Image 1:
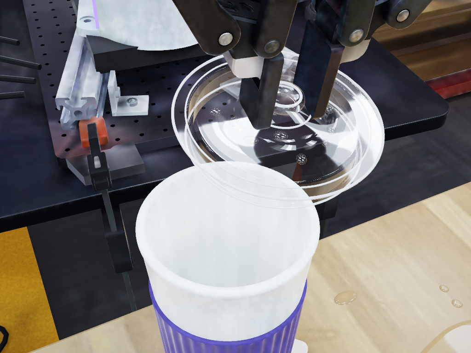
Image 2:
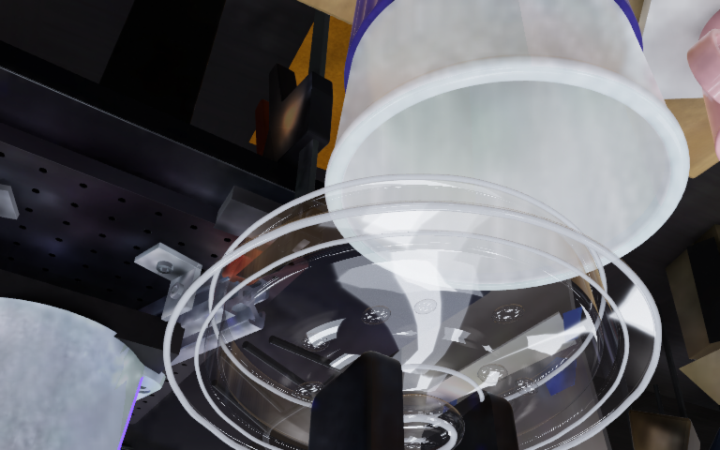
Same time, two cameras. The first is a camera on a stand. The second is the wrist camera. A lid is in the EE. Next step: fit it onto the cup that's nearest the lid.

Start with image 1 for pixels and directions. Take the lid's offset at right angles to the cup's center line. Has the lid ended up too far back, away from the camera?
Yes
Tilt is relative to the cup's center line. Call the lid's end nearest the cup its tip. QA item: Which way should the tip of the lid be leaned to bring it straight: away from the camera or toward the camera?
The tip should be leaned 8° toward the camera.
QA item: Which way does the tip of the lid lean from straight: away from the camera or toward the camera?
The tip leans 8° away from the camera.
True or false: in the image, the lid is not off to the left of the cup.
True
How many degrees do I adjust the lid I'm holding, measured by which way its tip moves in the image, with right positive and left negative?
6°
